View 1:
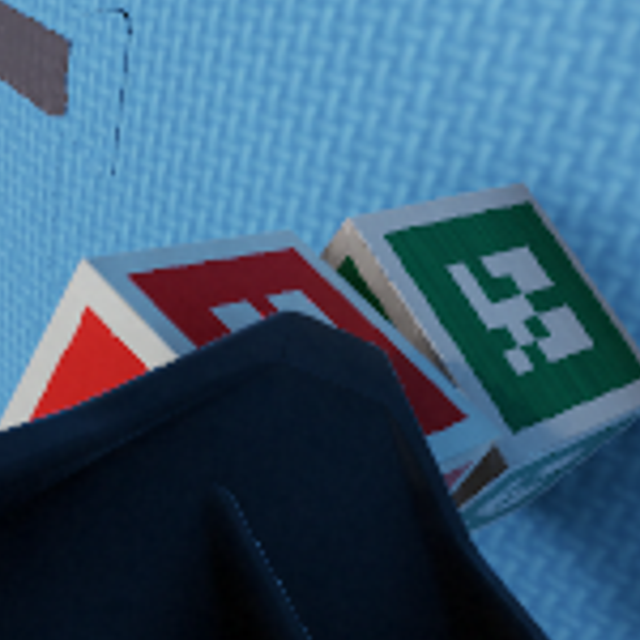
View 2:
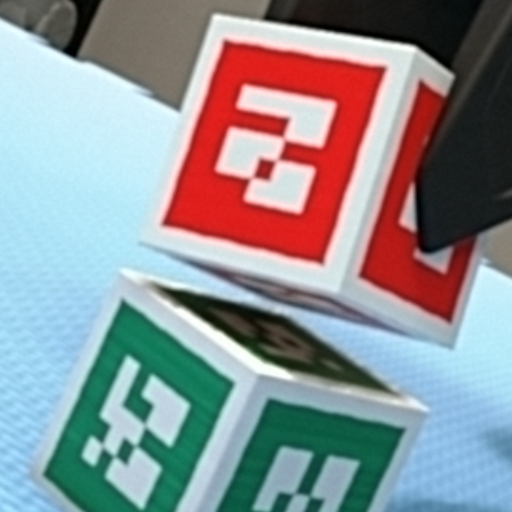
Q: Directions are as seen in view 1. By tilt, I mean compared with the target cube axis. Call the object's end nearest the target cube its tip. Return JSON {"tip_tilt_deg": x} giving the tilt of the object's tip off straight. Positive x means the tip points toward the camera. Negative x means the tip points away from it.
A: {"tip_tilt_deg": -15}

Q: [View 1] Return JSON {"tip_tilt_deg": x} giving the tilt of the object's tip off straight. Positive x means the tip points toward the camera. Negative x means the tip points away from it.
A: {"tip_tilt_deg": -15}

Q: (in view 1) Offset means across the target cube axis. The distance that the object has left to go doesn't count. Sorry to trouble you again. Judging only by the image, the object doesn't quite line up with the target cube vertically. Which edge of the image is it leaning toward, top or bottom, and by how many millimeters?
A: Bottom, 0.6 mm

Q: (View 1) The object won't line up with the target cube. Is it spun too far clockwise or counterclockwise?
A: It's spun 11° too far counterclockwise.
